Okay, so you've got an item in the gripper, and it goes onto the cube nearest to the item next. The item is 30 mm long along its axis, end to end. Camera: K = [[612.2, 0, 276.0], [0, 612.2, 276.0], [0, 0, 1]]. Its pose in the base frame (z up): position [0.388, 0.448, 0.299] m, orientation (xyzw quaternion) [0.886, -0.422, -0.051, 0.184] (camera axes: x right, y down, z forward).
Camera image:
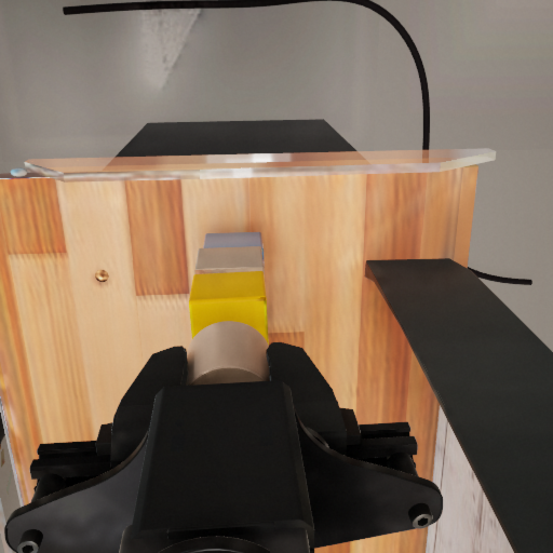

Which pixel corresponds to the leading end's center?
(228, 357)
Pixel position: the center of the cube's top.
(229, 333)
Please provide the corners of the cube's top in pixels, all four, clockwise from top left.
(187, 301), (267, 297), (269, 363), (194, 367)
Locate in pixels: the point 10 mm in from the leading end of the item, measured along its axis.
(228, 373)
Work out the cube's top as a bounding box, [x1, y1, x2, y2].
[187, 297, 269, 367]
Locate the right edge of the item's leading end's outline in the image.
(270, 357)
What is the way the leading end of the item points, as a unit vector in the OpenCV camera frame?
[-0.07, -0.38, 0.92]
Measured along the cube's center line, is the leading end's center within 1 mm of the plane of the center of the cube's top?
No
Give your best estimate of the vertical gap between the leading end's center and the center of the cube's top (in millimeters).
25.0
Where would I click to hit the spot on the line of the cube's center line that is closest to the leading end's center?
(229, 365)
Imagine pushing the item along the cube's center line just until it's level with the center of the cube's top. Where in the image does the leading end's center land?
(229, 325)
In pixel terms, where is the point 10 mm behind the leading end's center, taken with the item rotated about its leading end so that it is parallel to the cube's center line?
(228, 372)
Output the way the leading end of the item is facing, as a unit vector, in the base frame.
[0.01, 0.02, -1.00]
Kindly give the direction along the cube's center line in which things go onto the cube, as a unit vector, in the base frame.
[0.00, 0.00, -1.00]
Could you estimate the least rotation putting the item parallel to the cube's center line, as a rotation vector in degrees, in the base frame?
[-1, 0, 0]
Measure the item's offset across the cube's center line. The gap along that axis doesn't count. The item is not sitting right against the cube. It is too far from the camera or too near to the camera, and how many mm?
Too near to the camera, by 3.2 mm.
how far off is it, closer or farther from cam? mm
closer, 3.2 mm
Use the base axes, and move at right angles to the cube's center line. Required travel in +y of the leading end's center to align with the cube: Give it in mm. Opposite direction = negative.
-2.2
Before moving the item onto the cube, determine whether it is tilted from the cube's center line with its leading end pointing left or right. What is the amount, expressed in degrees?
1 degree left
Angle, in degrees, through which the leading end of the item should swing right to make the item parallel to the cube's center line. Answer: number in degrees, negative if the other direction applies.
1
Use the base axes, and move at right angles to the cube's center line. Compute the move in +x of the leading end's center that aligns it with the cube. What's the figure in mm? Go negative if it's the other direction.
-2.4
